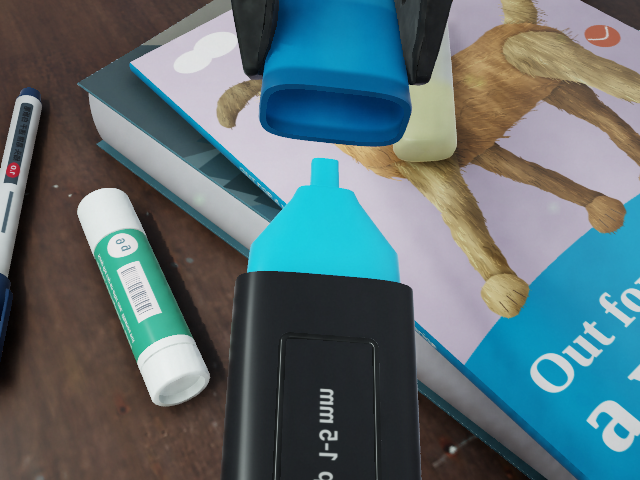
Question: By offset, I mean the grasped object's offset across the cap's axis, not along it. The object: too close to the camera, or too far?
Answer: Too far
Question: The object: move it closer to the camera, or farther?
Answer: Closer
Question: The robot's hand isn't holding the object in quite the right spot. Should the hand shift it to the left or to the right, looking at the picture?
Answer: It should shift it to the right.
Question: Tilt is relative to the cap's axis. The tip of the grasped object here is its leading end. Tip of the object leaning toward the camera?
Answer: Yes
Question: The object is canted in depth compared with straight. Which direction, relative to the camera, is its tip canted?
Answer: Toward the camera
